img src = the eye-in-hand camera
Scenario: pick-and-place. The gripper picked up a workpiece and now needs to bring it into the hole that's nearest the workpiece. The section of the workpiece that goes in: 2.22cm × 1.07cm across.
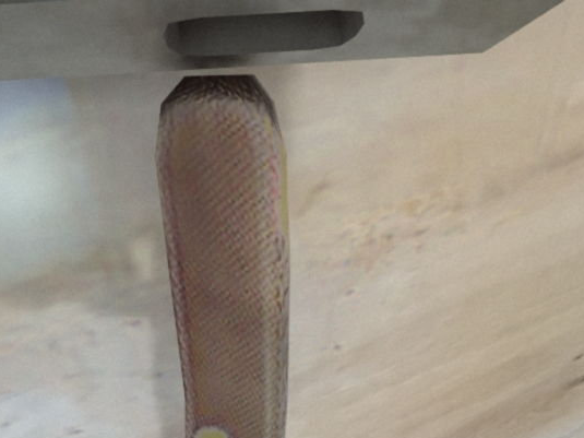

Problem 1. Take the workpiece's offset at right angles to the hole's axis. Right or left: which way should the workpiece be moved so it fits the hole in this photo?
right

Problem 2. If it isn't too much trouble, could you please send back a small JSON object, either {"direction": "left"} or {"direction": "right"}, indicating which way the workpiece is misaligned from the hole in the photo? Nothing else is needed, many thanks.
{"direction": "left"}

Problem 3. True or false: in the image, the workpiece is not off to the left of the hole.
False

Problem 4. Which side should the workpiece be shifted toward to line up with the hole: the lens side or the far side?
the lens side

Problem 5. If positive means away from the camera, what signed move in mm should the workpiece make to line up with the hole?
-10.3 mm

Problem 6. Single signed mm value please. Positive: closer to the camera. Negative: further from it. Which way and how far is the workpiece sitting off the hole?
-10.3

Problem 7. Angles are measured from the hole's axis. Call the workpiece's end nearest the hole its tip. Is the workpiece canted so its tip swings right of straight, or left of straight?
Right

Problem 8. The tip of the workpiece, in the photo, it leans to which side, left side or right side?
right

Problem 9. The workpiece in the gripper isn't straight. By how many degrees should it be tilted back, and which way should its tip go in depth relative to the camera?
13°, tip away from the camera

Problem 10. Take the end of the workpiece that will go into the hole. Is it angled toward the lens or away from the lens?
Toward the lens
